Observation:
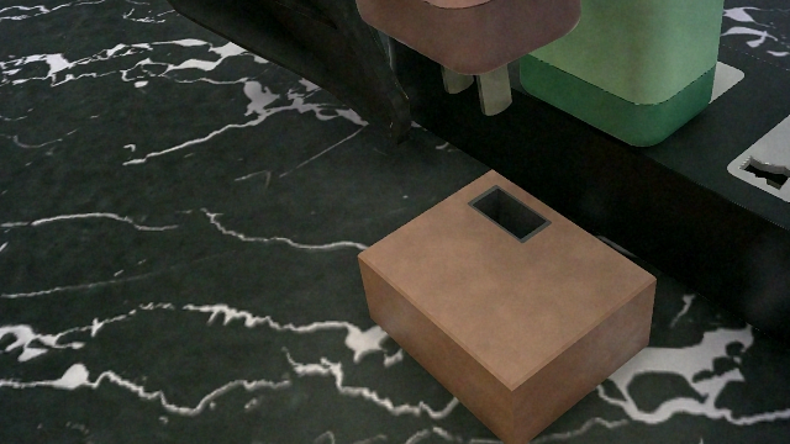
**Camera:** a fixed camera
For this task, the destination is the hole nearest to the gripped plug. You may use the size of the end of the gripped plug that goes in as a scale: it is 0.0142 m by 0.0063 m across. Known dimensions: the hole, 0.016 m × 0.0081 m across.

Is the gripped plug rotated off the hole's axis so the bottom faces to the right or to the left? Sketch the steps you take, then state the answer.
Bottom at (478, 100)
20 mm back along its center line: (462, 5)
If it were straight, that would be at (472, 9)
The difference has a component of 9.6 px to the left
At about 5.56 px/mm, that's 9.6 / 5.56 = 1.7 mm
Its top leans asin(1.7 / 20) = 5° that way, so its bottom points to the right
Answer: right

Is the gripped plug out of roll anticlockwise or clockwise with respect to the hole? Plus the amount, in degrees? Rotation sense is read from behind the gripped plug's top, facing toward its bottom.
clockwise, 6°

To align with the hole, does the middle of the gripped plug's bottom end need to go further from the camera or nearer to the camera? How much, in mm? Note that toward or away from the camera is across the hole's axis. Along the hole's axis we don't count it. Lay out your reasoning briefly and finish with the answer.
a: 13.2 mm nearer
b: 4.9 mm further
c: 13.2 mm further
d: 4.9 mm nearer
Bottom at (478, 100), hole at (508, 213)
Gap along the axis ≈ 35.1 mm
Pushed straight in, it lands at (487, 229)
Its miss has a component of 14.9 px nearer to the camera
Scale that way ≈ 3.07 px/mm
Offset = 14.9 / 3.07 = 4.9 mm
Answer: b

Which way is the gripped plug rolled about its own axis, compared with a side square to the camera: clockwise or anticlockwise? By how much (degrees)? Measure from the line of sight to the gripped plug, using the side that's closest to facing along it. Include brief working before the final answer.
Across its bottom, its midline runs from (465, 107) to (491, 94)
Square to the camera, that would run from (462, 103) to (494, 97)
So it's rolled about 31° anticlockwise
Answer: anticlockwise, 31°

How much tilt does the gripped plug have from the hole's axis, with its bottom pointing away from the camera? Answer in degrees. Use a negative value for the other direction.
-6

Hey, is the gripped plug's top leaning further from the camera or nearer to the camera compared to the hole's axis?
further
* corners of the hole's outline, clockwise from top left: (471, 204), (497, 188), (547, 221), (520, 239)
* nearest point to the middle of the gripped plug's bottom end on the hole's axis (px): (503, 84)
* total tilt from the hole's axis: 8°
